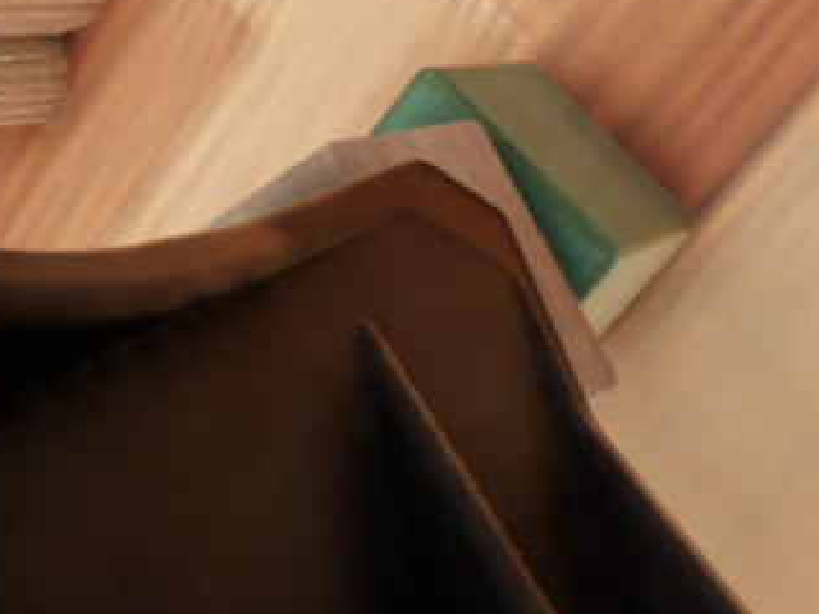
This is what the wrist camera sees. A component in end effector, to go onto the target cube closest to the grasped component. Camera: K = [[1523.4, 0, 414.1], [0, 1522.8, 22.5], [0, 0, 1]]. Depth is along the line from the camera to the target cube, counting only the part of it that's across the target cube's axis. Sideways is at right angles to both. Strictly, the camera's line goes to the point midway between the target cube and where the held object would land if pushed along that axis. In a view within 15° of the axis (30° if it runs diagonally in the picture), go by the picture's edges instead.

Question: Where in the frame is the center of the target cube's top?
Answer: [437, 252]
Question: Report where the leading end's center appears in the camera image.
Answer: [436, 313]
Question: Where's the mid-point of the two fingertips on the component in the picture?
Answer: [326, 287]
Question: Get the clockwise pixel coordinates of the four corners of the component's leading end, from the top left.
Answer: [270, 253], [479, 117], [623, 382], [394, 503]
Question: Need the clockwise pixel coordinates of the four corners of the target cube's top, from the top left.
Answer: [421, 59], [620, 257], [453, 446], [273, 248]
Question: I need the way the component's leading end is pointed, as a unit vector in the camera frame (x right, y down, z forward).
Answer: [0.48, -0.01, 0.88]
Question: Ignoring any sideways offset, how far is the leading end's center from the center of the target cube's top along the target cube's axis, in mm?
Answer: 6 mm
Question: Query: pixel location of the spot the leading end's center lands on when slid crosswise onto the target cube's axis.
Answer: [412, 260]
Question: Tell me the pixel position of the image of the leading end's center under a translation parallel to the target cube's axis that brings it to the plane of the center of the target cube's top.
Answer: [460, 304]
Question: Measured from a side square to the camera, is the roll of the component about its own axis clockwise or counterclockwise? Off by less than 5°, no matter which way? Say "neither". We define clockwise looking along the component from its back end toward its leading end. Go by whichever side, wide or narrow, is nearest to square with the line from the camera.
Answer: counterclockwise
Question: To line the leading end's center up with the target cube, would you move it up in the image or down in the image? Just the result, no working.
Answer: up
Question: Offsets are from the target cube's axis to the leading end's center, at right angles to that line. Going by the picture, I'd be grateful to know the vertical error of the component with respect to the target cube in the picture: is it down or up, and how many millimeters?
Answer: Down, 6 mm
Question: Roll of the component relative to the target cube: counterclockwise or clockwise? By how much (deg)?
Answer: 17° clockwise
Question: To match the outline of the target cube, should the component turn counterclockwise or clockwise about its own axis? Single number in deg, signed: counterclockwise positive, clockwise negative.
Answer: +17
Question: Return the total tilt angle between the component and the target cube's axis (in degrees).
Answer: 1
